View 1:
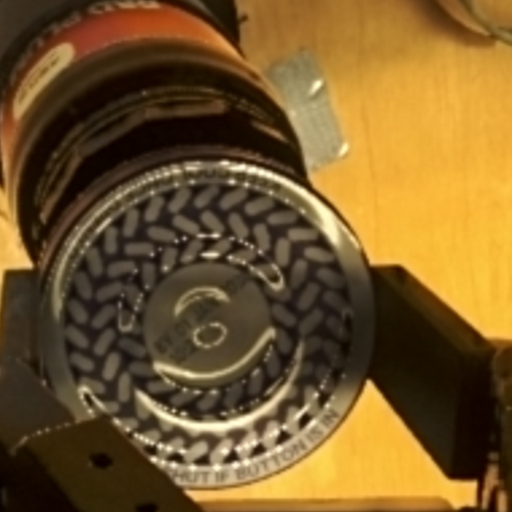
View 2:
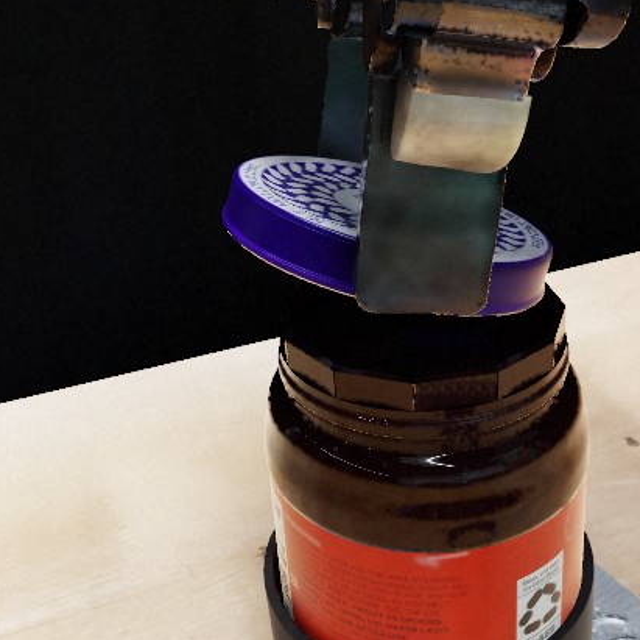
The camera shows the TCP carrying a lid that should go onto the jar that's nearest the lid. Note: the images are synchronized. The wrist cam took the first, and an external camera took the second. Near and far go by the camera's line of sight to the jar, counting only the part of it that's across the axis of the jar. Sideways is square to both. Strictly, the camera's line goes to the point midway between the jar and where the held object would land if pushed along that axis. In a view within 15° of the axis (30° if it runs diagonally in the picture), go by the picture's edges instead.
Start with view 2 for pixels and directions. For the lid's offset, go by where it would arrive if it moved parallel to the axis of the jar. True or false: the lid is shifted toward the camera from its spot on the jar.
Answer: True

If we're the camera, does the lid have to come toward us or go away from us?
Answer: away from us

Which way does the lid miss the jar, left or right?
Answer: left

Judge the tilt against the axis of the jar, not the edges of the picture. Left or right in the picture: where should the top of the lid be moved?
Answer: Left

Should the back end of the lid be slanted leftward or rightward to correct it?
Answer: It should be slanted leftward.

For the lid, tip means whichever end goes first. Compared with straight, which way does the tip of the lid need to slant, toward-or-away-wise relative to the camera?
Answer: Away from the camera

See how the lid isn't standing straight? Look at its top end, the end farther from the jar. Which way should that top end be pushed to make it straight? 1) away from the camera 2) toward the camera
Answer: 2

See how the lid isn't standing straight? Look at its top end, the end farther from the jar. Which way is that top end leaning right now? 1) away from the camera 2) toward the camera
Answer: 1
